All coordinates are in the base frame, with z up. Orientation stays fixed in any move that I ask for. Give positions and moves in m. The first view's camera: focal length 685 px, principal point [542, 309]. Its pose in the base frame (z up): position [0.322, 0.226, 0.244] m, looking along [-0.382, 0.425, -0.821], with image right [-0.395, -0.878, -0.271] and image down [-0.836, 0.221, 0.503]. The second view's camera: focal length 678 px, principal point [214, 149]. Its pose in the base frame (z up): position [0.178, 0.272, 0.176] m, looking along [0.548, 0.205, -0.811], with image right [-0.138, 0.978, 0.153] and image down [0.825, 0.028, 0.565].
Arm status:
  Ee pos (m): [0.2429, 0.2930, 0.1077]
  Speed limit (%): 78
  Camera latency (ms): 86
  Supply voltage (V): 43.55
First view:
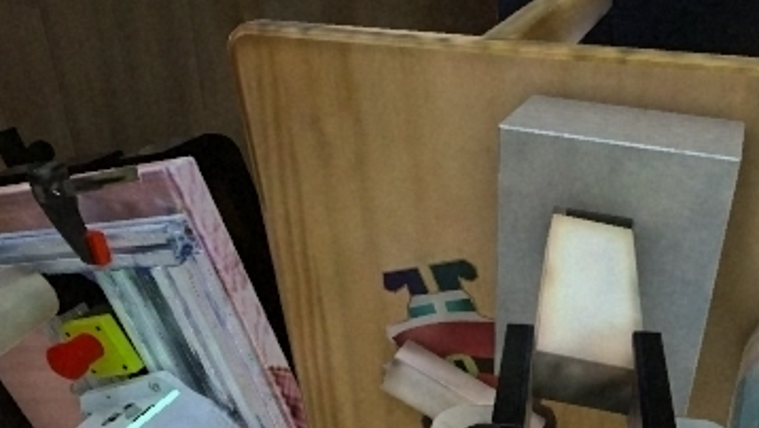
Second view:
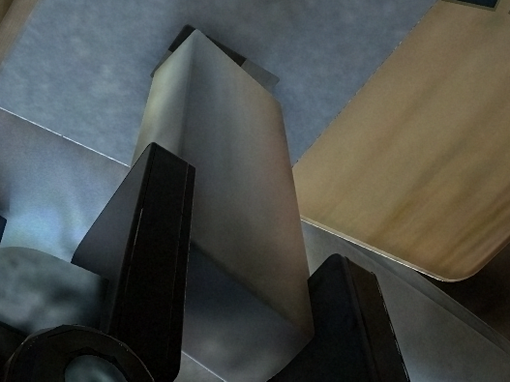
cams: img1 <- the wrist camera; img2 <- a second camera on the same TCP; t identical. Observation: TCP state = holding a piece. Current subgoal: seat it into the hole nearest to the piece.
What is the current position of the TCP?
[0.2429, 0.2930, 0.1077]

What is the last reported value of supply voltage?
43.55 V
